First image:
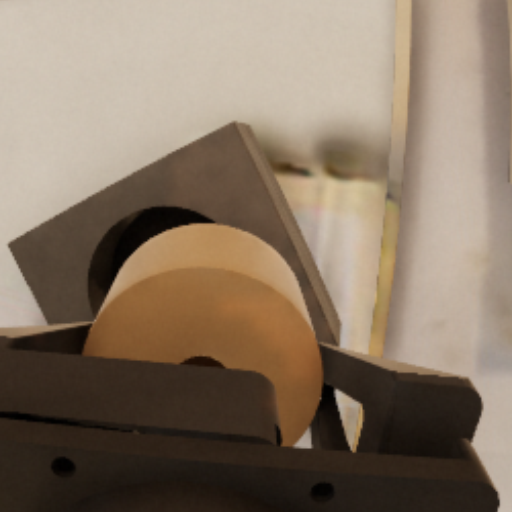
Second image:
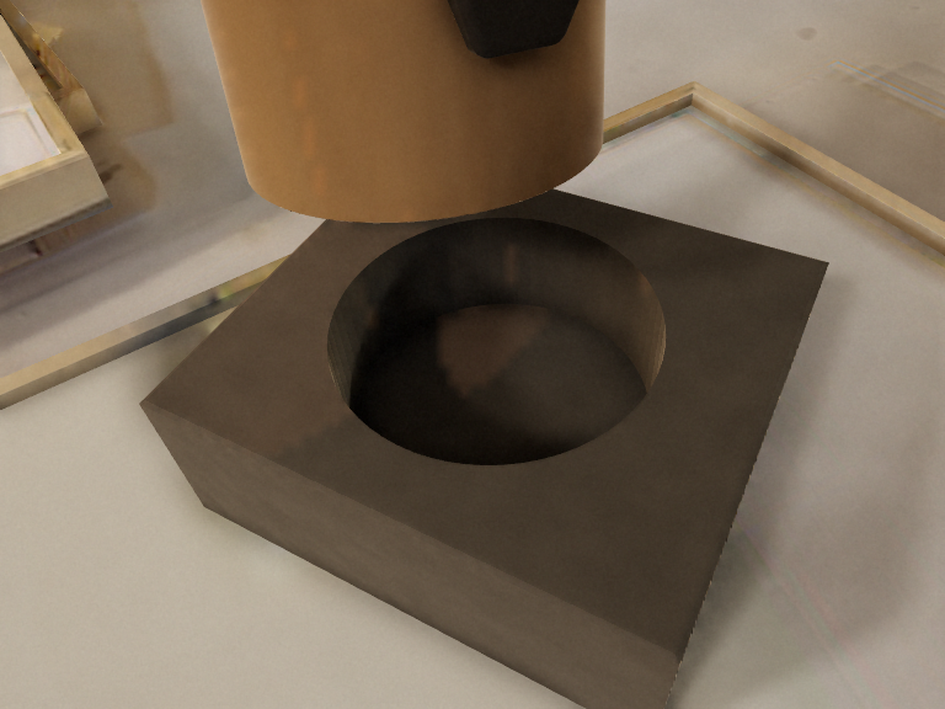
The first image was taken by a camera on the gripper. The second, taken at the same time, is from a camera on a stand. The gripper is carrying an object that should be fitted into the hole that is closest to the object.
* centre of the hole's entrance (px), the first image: [167, 292]
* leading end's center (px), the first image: [206, 319]
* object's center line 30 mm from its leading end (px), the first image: [203, 356]
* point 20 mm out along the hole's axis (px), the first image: [153, 304]
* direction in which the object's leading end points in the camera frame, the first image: [0.12, -0.45, 0.89]
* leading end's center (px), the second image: [425, 147]
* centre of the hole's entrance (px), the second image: [494, 323]
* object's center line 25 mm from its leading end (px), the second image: [408, 10]
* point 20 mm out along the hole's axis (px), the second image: [488, 249]
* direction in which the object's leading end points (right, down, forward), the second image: [0.08, 0.81, 0.58]
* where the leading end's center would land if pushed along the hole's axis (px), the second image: [440, 264]
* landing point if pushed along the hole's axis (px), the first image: [222, 299]
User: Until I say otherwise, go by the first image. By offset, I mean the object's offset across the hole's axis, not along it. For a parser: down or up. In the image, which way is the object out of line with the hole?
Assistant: down
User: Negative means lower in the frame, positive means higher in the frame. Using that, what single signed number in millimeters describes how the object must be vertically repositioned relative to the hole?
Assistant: +0.8 mm
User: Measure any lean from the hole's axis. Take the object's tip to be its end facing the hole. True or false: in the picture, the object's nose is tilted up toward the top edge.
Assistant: True
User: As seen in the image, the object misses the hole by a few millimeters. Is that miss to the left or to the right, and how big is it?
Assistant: To the right, 22.3 mm
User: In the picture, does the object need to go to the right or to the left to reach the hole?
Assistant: It needs to go to the left.
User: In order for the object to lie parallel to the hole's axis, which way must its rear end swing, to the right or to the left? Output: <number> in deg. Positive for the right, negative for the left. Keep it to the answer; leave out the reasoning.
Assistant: -11.0
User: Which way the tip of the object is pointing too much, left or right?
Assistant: It points too much to the left.
